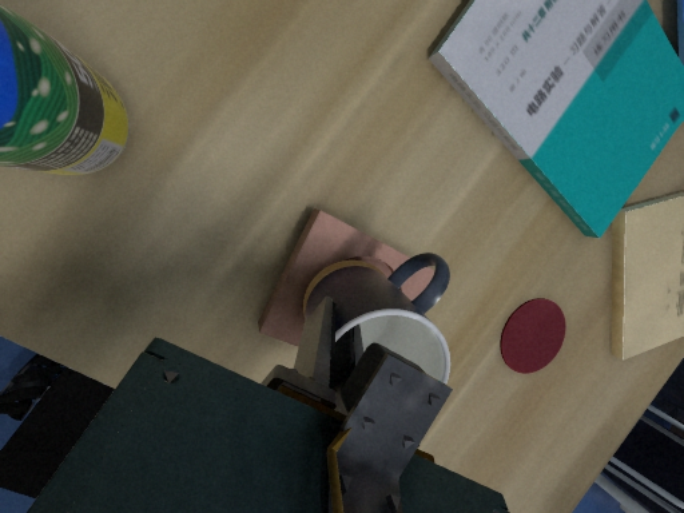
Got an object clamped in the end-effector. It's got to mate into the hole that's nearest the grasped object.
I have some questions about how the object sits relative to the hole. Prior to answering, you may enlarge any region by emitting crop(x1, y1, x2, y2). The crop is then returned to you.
crop(240, 190, 450, 400)
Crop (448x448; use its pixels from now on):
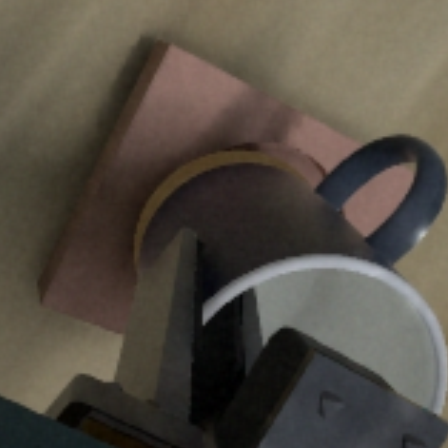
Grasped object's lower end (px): (232, 244)
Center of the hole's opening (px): (256, 236)
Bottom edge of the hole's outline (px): (255, 326)
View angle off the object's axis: 25.4 deg
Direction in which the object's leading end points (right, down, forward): [-0.17, -0.25, 0.95]
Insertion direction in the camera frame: [-0.28, -0.18, 0.94]

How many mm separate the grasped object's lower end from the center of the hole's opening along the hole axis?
Hard to tell at this size: roughly 0 to 27 mm. A closer look would help.
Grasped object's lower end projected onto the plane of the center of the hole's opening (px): (227, 239)
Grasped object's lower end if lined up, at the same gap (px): (262, 241)

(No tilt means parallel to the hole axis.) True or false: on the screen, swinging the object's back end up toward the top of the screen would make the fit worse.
False

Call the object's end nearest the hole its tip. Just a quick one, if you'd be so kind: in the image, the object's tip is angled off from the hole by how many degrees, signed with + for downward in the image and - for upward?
-3.8°

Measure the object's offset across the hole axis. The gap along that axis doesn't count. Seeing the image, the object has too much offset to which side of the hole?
The left

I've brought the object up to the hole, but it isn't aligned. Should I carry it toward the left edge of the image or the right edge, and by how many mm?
The right edge, 12.2 mm

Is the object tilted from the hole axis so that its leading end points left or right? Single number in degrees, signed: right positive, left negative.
6.1

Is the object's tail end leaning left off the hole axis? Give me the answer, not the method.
Yes
